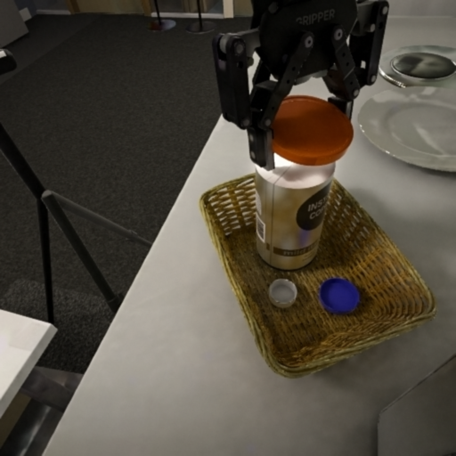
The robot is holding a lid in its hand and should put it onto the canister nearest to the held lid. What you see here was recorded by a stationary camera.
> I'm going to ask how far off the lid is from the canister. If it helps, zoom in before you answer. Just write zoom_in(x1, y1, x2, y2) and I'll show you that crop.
zoom_in(210, 50, 400, 240)
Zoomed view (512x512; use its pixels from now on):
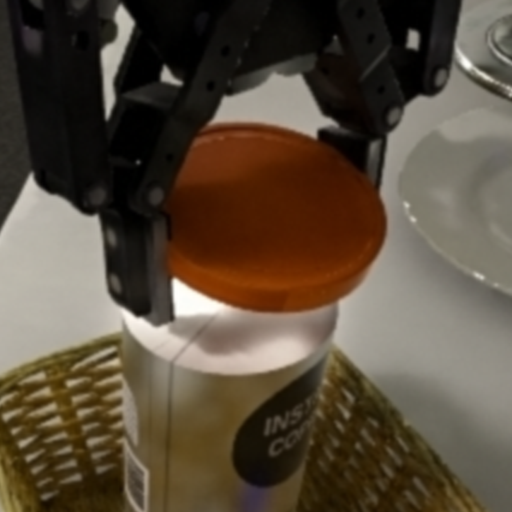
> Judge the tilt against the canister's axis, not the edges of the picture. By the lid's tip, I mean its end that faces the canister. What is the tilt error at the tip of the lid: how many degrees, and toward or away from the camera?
7° away from the camera
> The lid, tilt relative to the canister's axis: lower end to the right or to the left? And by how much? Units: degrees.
10° left
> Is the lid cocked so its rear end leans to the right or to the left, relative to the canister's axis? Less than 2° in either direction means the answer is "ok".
right
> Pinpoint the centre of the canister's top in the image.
(228, 301)
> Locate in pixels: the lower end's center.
(255, 224)
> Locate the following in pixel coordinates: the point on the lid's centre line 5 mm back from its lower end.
(259, 211)
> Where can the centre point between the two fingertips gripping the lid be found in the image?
(244, 300)
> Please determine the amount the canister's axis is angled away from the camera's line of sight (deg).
52
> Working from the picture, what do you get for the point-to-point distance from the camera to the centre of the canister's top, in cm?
31.1 cm
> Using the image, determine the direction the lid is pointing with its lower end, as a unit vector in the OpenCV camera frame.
[-0.07, 0.53, 0.84]
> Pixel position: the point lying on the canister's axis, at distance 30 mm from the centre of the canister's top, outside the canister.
(235, 225)
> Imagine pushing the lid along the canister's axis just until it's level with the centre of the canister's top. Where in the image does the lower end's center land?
(246, 299)
